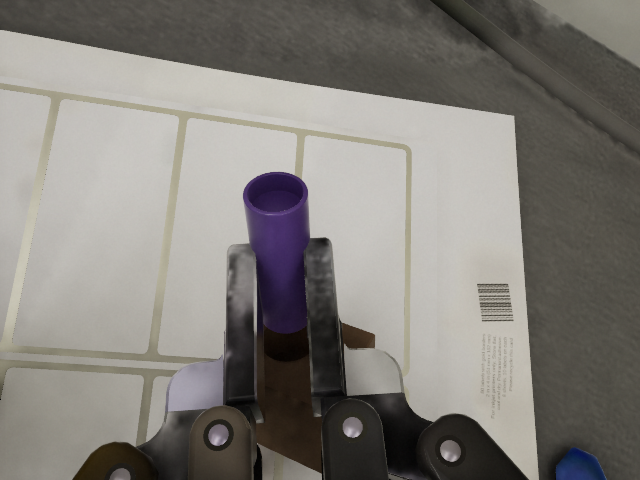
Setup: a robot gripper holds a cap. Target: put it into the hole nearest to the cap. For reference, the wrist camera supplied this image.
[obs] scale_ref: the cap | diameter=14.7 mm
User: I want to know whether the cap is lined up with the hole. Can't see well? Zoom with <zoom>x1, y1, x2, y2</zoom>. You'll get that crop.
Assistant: <zoom>130, 60, 450, 380</zoom>
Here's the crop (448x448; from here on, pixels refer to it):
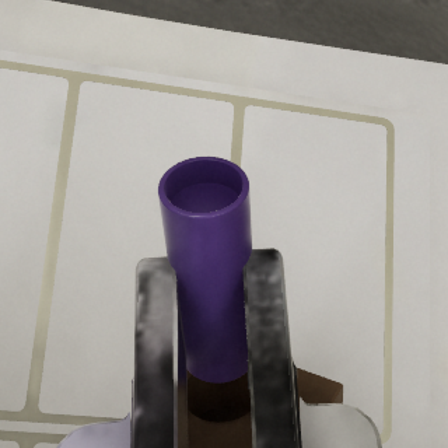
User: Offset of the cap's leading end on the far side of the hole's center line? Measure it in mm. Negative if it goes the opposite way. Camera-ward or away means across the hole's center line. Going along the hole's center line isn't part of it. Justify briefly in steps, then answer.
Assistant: Leading end at (219, 352), hole at (221, 391)
Gap along the axis ≈ 10.6 mm
Pushed straight in, it lands at (222, 389)
Its miss has a component of 2.2 px farther from the camera
Scale that way ≈ 3.68 px/mm
Offset = 2.2 / 3.68 = 0.6 mm
Final answer: 0.6
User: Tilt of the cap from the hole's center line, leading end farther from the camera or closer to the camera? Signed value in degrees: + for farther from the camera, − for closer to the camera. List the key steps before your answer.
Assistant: If it were straight, the cap would be seen about 45° from end-on
It's seen about 36° from end-on
Its tail end leans 45 - 36 = 9° closer to the camera, so its leading end points farther from the camera
Final answer: 9
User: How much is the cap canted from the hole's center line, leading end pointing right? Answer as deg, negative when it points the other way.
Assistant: 0
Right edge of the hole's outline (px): (260, 387)
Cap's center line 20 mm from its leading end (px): (213, 285)
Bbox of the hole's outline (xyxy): [182, 363, 260, 422]
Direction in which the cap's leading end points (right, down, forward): [0.01, 0.68, 0.73]
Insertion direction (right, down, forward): [0.03, 0.79, 0.62]
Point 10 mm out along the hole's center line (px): (218, 356)
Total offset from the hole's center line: 0.6 mm
